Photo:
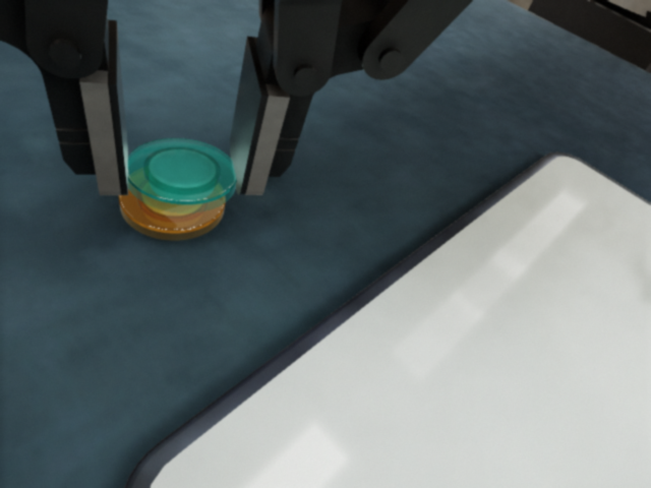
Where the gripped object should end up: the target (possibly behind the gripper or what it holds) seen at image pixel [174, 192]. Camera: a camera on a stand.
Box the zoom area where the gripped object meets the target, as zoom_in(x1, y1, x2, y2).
zoom_in(70, 110, 260, 300)
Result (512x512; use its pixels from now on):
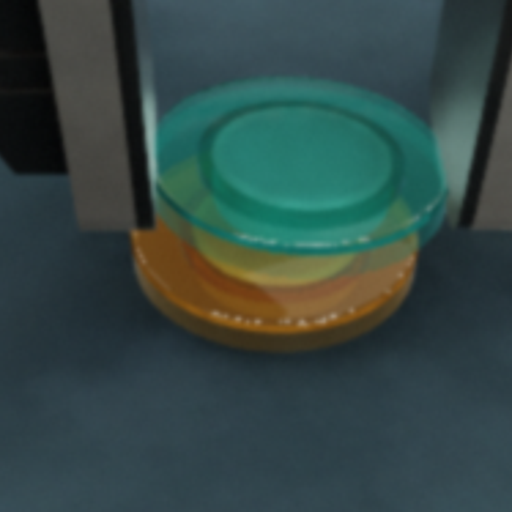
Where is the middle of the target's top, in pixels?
(279,221)
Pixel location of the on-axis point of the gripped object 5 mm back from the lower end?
(303,158)
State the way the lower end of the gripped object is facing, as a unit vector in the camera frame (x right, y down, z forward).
[-0.23, 0.71, 0.66]
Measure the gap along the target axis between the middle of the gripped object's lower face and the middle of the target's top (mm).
5 mm
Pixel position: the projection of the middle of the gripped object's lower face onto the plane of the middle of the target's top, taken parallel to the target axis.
(301,233)
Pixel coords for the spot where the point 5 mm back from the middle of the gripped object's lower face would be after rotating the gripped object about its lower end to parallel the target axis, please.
(303,160)
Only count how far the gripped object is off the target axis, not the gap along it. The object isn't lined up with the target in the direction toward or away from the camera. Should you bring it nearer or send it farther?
Farther
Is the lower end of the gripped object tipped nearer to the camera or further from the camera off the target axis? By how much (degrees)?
nearer, 3°
